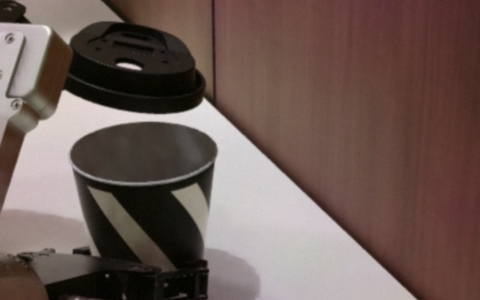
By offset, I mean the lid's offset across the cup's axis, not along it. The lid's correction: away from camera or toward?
Toward the camera.
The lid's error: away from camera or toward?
Away from the camera.
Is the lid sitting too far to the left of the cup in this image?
Yes
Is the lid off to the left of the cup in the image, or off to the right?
It's off to the left.
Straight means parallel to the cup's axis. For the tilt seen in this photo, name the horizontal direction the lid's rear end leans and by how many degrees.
Right, 13°
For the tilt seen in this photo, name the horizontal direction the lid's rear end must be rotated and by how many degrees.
Left, 13°
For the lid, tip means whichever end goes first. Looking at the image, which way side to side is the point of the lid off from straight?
Left
